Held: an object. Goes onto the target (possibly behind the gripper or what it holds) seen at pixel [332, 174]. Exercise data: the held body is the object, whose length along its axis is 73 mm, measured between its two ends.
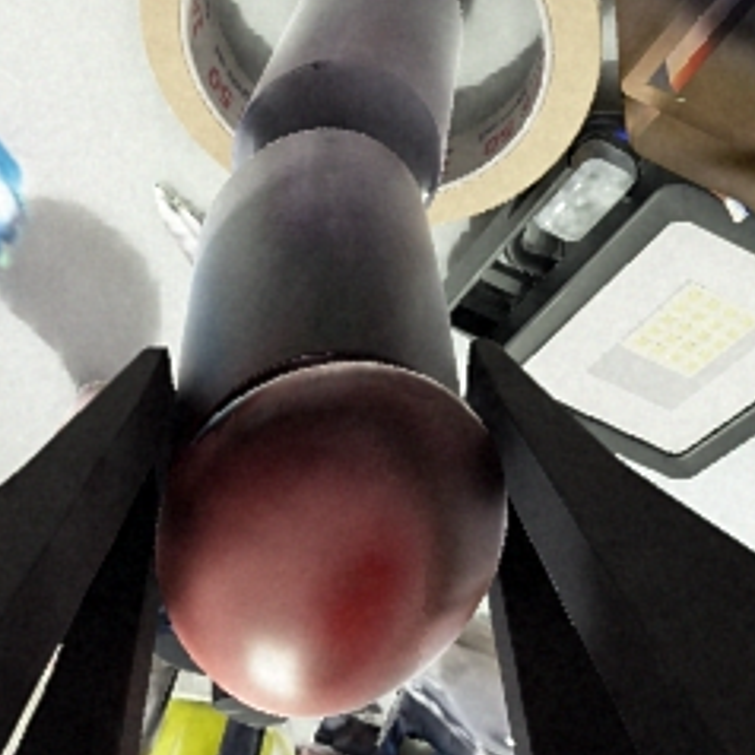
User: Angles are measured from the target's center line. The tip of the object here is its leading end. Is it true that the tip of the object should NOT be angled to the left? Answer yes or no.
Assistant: yes
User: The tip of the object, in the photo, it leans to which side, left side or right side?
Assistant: left
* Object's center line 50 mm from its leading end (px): (316, 455)
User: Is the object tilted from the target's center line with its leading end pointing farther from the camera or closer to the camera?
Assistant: Farther
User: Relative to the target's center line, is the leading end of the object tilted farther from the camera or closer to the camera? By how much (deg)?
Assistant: Farther, 19.6 deg
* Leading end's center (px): (311, 259)
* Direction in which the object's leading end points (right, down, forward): [-0.05, -0.37, 0.93]
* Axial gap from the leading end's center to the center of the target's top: 17.4 mm
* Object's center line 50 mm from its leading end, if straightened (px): (227, 526)
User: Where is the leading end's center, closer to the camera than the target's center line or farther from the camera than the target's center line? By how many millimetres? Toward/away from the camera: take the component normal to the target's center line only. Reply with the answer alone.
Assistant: Farther, 5.2 mm
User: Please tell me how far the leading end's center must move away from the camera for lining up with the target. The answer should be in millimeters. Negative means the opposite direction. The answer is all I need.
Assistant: -5.2
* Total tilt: 21.4 deg
